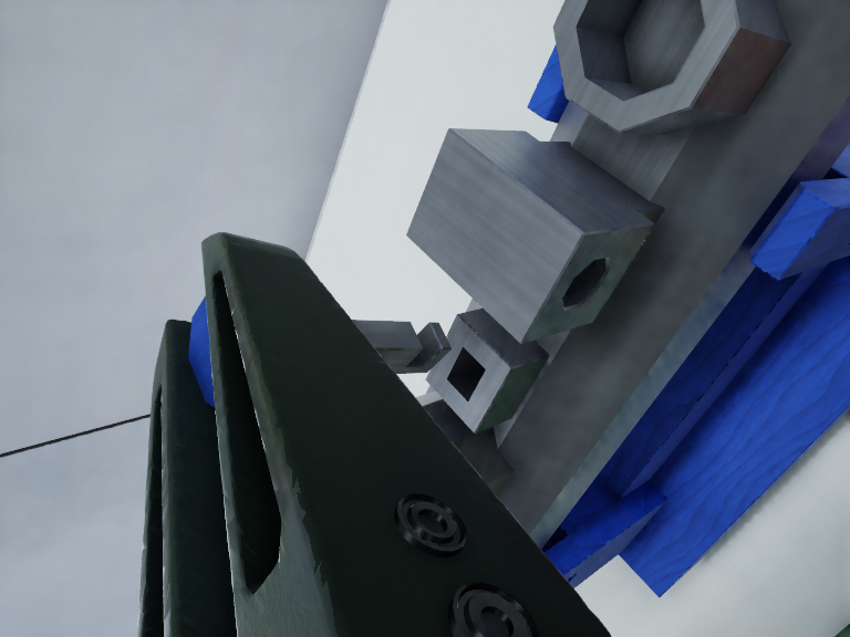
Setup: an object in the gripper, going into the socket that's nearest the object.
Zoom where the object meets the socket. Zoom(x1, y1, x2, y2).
zoom(340, 250, 530, 440)
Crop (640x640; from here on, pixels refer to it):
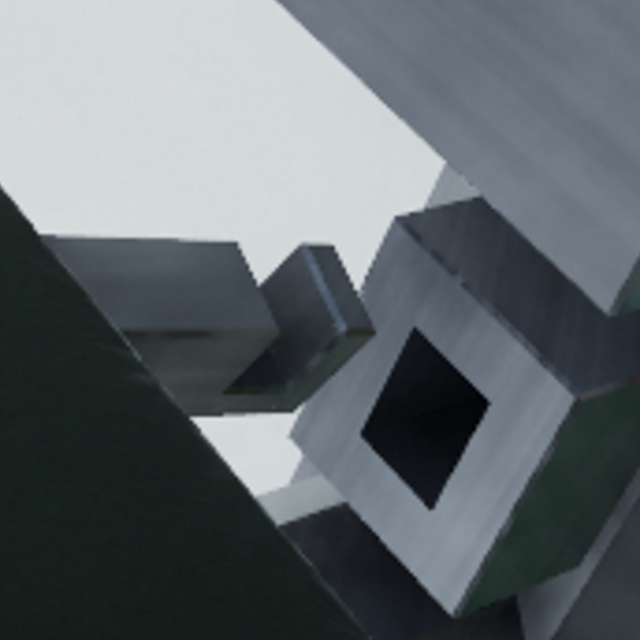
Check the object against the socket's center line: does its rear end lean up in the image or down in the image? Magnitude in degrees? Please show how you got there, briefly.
Leading end at (315, 328)
10 mm back along its center line: (172, 329)
If it were straight, that would be at (176, 367)
The difference has a component of 37.2 px up in the image
At about 19.7 px/mm, that's 37.2 / 19.7 = 1.9 mm
Its rear end leans asin(1.9 / 10) = 11° that way, so its leading end points down in the image
Final answer: up, 11°
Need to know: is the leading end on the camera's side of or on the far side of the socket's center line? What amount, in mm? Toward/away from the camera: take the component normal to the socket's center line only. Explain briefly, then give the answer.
Leading end at (315, 328), socket at (423, 419)
Gap along the axis ≈ 9.4 mm
Pushed straight in, it lands at (432, 296)
Its miss has a component of 44.8 px towards the camera
Scale that way ≈ 12.53 px/mm
Offset = 44.8 / 12.53 = 3.6 mm
Final answer: camera's side, 3.6 mm
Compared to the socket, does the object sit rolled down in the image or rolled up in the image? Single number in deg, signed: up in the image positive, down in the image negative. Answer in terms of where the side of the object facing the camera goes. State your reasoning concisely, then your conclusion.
Across its leading end, its midline runs from (293, 283) to (337, 375)
Matched to the socket, that would run from (286, 292) to (344, 366)
So it's rolled about 15° down in the image
Final answer: -15
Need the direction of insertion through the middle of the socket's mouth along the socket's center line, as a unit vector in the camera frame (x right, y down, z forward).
[0.71, -0.17, 0.68]
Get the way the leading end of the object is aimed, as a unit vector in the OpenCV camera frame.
[0.73, 0.03, 0.68]
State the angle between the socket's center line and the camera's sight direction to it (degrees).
45°
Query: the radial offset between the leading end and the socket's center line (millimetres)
7.4 mm
